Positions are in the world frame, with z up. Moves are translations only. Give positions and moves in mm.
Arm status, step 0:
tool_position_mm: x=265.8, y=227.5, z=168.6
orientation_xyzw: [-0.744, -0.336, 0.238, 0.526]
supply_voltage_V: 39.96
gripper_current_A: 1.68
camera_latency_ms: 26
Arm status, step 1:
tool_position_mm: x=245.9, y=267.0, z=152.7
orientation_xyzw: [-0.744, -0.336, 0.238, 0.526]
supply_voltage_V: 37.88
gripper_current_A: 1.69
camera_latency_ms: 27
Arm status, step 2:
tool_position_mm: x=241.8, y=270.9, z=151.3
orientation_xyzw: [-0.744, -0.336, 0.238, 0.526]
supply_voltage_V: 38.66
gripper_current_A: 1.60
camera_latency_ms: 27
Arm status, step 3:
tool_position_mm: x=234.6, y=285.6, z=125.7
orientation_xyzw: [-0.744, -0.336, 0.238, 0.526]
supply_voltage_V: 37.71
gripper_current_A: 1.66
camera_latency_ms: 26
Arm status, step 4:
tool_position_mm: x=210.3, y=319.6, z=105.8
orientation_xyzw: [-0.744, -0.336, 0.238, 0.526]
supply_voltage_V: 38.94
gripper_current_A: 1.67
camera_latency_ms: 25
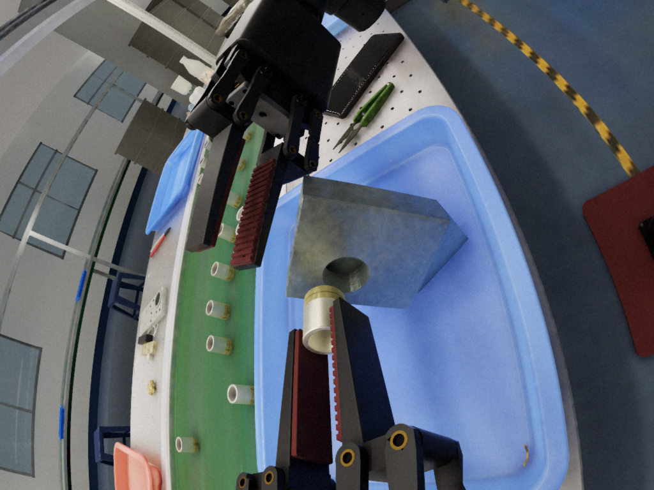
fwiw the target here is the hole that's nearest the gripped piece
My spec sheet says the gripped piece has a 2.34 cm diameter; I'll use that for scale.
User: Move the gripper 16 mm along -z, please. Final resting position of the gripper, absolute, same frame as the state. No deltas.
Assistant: x=210.3, y=319.6, z=89.8
